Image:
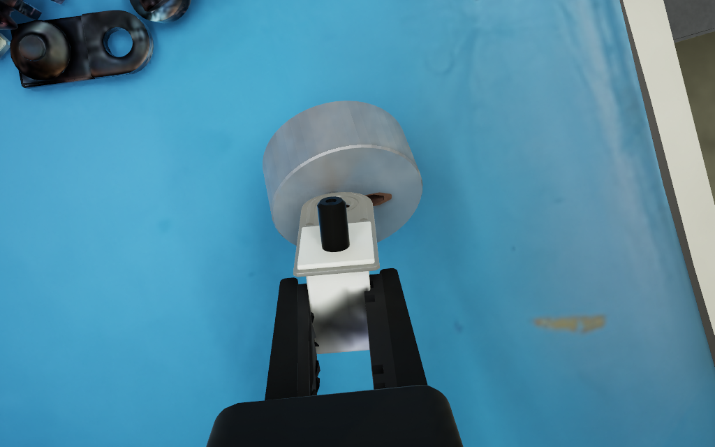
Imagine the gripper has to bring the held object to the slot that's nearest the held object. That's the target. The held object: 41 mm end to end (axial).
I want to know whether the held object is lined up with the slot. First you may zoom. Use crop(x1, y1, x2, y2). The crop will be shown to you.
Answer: crop(240, 120, 490, 370)
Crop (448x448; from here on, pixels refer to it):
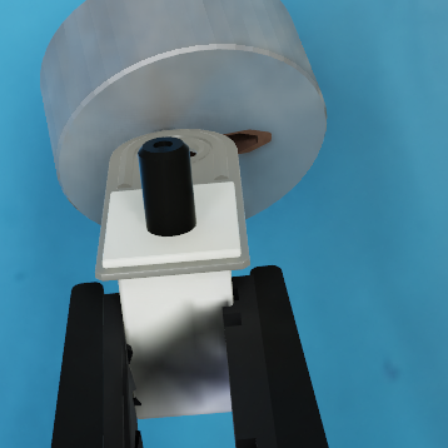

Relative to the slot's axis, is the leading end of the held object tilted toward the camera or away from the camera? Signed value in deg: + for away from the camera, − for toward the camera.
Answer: 27

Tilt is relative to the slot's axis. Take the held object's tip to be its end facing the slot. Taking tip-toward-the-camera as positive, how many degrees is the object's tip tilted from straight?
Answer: -27 degrees

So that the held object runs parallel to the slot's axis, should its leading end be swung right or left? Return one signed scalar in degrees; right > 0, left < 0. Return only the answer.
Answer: -6

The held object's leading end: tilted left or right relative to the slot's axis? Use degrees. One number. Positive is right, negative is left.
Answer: 6

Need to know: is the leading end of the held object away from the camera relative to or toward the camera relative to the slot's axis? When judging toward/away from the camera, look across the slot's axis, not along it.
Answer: toward

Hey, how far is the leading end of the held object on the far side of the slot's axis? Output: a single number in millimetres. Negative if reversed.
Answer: -5.7

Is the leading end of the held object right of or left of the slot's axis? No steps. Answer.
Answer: left

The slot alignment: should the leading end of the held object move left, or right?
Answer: right
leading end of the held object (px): (174, 132)
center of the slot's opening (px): (194, 151)
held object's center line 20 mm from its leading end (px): (173, 192)
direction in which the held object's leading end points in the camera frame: [-0.02, -0.41, 0.91]
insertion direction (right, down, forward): [-0.22, -0.74, 0.63]
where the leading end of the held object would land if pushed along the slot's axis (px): (173, 129)
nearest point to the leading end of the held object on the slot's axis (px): (195, 154)
